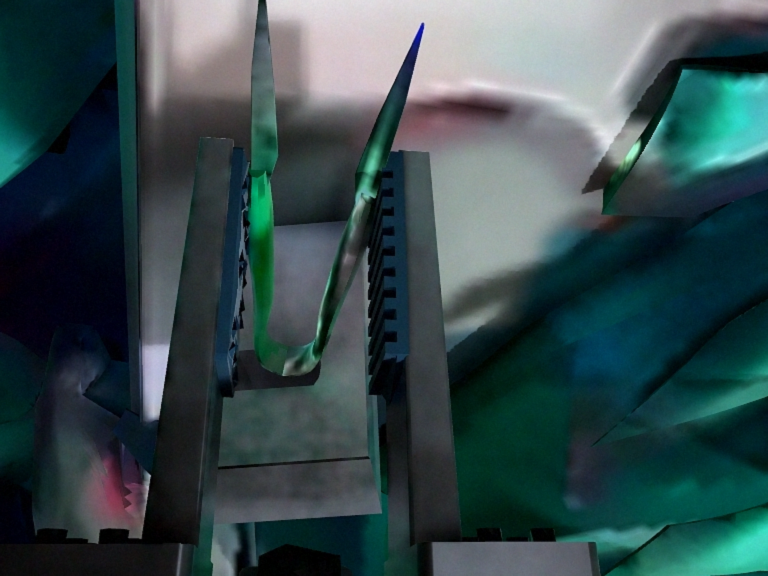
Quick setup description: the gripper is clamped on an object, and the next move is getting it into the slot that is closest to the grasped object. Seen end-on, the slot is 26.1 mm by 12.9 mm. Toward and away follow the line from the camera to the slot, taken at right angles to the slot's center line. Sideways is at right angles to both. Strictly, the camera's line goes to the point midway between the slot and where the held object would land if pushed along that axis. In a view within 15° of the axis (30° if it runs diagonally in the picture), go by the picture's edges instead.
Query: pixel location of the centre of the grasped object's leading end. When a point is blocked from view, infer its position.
[286, 363]

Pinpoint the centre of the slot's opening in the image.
[274, 367]

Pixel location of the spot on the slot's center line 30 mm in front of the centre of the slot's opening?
[251, 308]

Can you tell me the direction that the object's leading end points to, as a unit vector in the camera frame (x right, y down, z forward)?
[-0.18, 0.56, 0.81]

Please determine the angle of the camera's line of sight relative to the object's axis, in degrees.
28°

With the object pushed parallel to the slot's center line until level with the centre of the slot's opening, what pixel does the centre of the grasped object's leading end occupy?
[287, 367]

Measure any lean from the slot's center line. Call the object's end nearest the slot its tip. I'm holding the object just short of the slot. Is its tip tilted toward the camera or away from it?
Away from the camera.

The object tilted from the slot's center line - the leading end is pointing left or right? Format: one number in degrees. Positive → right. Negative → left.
-13

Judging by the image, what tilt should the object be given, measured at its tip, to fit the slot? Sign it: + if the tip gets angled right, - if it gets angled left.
13°

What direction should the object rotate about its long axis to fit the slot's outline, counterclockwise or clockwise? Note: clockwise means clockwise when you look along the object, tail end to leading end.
counterclockwise

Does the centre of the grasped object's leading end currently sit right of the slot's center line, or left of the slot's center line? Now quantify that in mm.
right, 3 mm

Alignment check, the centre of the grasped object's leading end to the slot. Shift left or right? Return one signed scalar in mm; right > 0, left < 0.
-3

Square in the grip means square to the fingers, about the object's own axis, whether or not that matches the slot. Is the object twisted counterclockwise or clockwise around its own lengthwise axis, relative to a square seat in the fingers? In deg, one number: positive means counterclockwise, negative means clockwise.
-7

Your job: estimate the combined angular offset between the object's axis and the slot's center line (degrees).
14°
